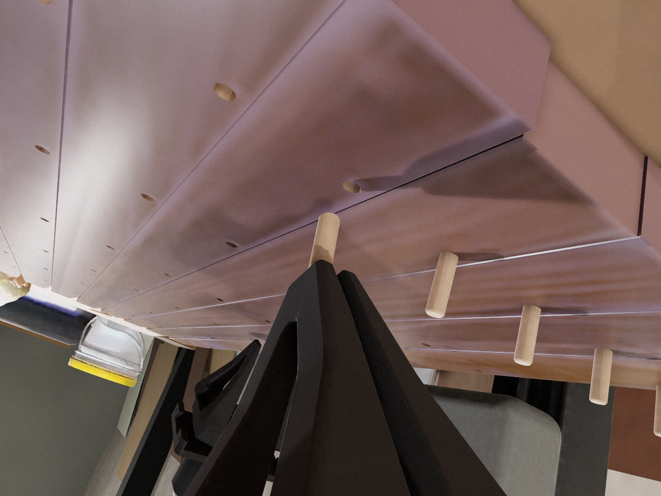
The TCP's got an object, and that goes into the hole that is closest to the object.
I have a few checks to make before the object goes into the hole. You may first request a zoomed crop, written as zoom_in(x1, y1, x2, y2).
zoom_in(270, 150, 400, 280)
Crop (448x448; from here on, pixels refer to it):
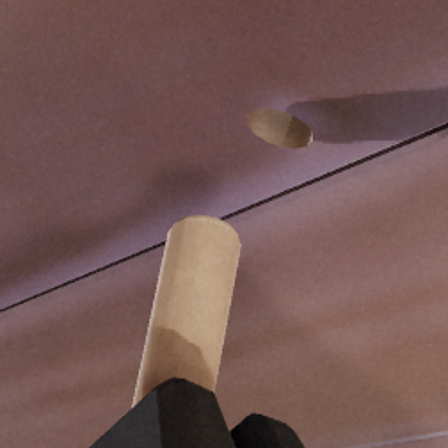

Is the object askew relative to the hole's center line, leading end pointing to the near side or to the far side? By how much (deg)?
5 degrees to the far side

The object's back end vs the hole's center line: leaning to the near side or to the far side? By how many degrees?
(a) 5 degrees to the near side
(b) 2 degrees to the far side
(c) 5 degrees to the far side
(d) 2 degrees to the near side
a

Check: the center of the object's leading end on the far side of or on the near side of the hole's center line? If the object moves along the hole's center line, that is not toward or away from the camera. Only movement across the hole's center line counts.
Far side

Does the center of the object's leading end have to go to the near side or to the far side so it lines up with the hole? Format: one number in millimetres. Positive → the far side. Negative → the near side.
-2.5

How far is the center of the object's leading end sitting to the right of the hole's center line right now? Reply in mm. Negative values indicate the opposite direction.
-2.6

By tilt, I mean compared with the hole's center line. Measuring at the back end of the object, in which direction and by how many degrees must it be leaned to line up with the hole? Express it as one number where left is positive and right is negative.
+8°
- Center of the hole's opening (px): (279, 128)
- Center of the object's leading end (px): (206, 230)
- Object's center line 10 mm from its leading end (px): (183, 346)
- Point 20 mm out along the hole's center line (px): (197, 356)
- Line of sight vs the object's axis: 61 degrees
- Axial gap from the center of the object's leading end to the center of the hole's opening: 9.2 mm
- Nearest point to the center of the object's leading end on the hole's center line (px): (243, 229)
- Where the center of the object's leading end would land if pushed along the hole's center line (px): (243, 131)
